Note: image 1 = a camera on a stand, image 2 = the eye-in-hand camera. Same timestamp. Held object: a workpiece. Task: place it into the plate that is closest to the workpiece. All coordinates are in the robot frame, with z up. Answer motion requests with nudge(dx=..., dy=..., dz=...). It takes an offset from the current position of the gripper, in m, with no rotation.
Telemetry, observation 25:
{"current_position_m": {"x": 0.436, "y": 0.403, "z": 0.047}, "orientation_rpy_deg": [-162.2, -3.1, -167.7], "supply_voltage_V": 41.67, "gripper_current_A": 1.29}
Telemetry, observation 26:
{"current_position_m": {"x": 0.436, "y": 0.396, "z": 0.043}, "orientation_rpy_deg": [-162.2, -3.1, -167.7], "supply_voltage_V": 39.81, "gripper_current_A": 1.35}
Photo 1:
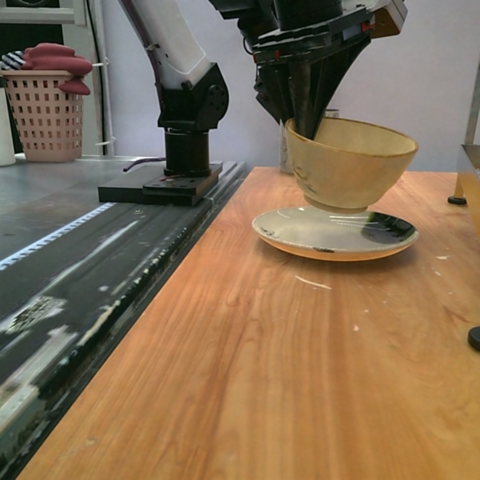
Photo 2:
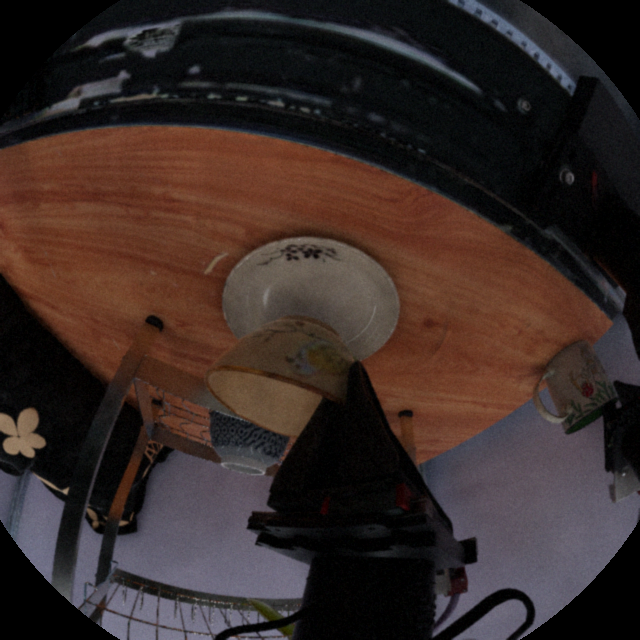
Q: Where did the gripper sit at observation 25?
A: {"x": 0.436, "y": 0.403, "z": 0.047}

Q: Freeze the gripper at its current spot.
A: nudge(dx=0.000, dy=0.000, dz=0.000)
